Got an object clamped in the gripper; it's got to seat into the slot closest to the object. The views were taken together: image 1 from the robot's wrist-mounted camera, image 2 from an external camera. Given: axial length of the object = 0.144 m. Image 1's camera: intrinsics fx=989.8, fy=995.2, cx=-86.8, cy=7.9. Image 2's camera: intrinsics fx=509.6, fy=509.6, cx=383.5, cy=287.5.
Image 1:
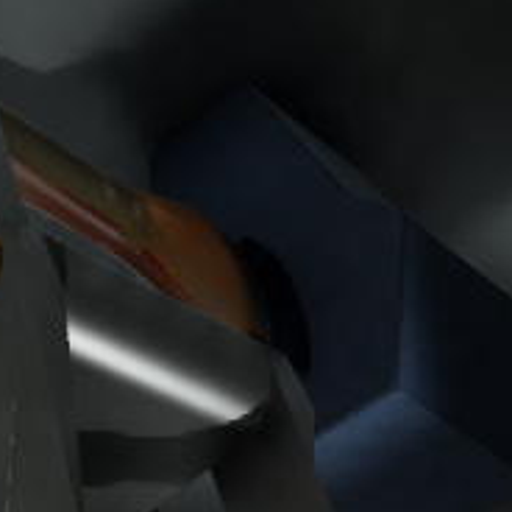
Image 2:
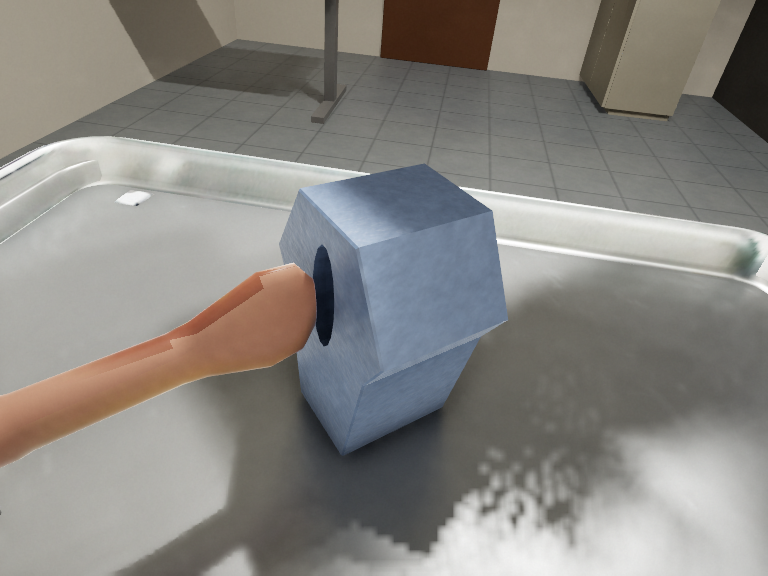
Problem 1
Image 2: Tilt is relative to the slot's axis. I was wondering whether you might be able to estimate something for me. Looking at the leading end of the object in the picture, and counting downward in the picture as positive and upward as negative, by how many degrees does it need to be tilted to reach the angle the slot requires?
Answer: +4°
